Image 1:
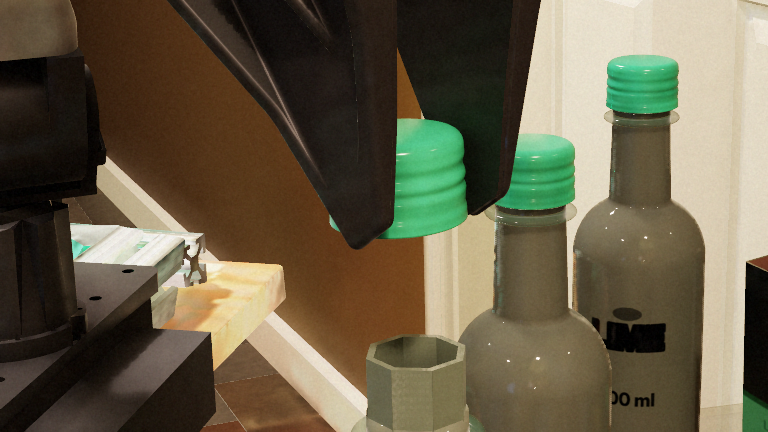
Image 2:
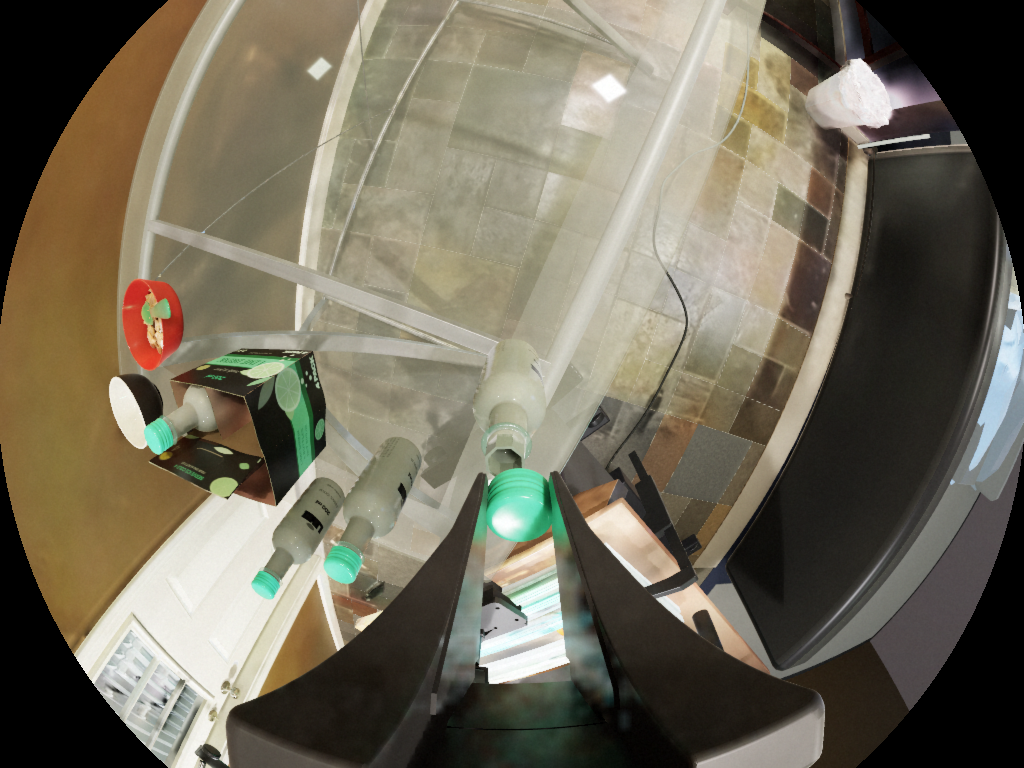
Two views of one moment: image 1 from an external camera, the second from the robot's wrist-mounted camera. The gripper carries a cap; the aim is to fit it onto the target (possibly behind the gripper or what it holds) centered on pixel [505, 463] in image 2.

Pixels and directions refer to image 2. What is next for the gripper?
Move the cap 7 mm left and 5 mm away from the camera. Then slide it straight on.
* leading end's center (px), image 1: (398, 219)
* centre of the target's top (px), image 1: (416, 352)
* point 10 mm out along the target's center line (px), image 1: (414, 303)
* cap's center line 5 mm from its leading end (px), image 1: (397, 193)
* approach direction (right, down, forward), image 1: [0.03, 0.96, 0.29]
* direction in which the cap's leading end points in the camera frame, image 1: [0.05, 0.96, 0.28]
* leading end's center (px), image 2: (519, 493)
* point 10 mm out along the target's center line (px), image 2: (504, 475)
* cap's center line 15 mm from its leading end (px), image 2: (519, 518)
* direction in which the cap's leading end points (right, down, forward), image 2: [0.01, -0.37, 0.93]
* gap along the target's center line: 30 mm
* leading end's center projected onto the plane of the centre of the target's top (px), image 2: (519, 454)
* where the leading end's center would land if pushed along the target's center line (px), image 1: (402, 368)
